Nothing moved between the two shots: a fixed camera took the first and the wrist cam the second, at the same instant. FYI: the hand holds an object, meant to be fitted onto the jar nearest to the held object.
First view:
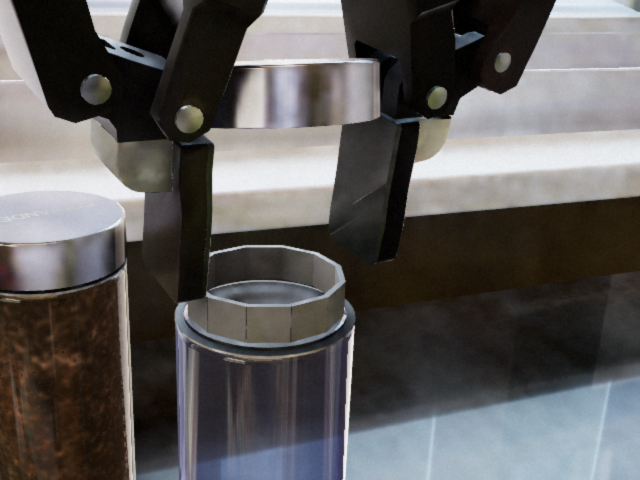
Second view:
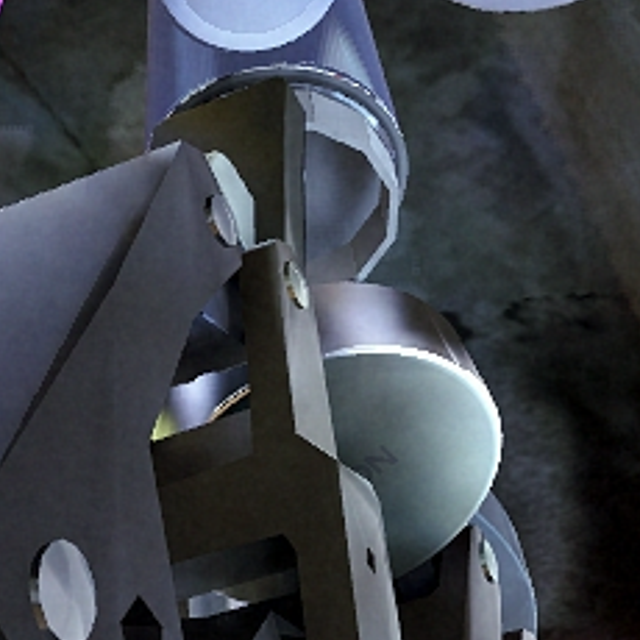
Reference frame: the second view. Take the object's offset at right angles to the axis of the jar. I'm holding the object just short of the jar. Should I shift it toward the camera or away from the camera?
I should shift it toward the camera.

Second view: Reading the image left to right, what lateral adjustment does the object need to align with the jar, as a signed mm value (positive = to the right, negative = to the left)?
-0.8 mm

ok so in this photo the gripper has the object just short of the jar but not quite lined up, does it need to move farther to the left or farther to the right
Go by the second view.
farther to the left

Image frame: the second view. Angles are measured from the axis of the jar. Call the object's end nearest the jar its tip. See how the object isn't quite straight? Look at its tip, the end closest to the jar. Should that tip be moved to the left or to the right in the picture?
Right

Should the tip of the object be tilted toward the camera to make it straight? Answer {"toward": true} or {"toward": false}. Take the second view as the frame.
{"toward": true}

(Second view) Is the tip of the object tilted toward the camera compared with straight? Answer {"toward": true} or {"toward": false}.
{"toward": false}
